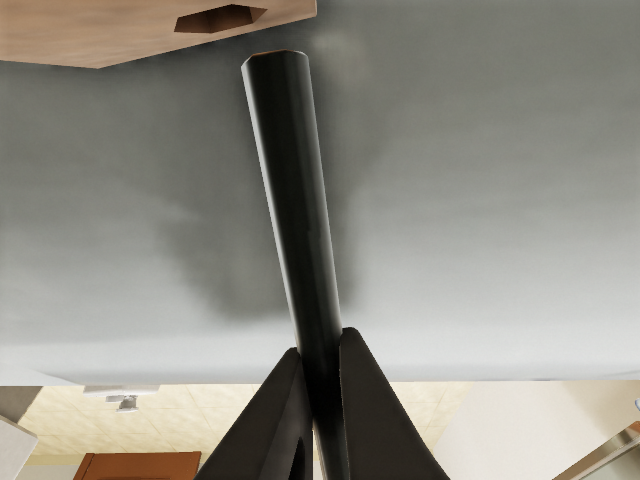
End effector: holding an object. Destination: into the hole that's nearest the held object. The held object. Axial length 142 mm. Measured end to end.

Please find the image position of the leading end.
[273, 56]

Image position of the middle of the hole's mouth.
[220, 20]

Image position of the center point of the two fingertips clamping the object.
[325, 359]

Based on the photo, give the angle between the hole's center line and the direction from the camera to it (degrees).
78°

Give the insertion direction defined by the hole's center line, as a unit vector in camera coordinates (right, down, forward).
[-0.19, -0.88, -0.44]

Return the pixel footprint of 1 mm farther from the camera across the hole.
2.4

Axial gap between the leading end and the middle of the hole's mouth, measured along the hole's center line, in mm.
4 mm

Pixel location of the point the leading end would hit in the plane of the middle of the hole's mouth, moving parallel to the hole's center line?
[265, 19]

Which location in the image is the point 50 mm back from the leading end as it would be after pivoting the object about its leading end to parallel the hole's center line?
[336, 336]

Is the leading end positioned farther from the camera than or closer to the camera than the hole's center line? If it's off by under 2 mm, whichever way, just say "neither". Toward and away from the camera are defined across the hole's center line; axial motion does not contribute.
farther

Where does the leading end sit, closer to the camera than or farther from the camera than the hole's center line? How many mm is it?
farther, 4 mm

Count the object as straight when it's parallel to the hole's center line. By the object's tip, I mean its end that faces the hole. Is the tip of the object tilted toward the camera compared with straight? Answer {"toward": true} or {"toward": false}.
{"toward": false}

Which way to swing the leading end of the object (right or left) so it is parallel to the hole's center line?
left

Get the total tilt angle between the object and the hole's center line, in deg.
6°
